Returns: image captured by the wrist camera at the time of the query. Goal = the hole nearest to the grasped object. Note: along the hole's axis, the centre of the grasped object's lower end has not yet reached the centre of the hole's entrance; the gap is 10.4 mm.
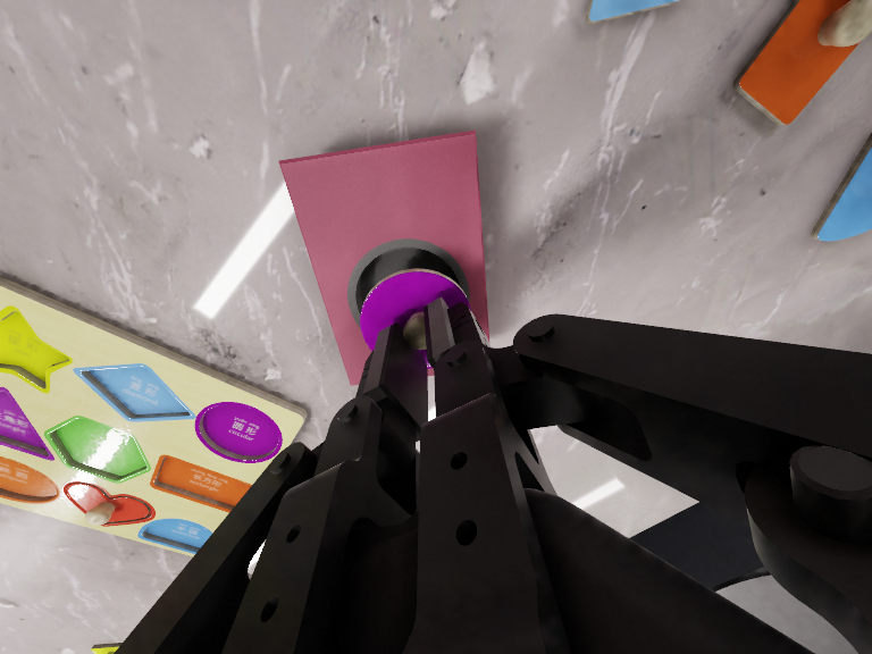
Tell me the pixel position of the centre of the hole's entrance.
(409, 300)
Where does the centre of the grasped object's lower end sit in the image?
(417, 320)
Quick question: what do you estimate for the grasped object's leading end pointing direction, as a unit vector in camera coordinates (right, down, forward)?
[-0.07, -0.50, 0.86]
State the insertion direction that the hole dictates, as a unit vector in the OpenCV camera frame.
[-0.02, -0.46, 0.89]
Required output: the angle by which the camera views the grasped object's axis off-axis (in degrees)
28.7
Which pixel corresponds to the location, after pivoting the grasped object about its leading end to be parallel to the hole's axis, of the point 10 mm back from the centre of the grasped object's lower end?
(416, 333)
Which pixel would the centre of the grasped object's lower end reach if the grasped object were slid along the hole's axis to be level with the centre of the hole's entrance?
(417, 309)
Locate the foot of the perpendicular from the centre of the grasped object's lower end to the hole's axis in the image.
(407, 310)
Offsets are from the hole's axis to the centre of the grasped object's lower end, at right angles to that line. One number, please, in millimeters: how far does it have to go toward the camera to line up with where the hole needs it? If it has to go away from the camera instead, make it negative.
+4 mm
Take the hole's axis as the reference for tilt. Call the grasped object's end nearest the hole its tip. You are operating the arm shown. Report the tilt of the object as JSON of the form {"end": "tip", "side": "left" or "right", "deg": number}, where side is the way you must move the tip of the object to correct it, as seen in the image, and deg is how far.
{"end": "tip", "side": "right", "deg": 3.2}
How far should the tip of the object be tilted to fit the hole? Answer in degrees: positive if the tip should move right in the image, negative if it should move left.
+3.2°
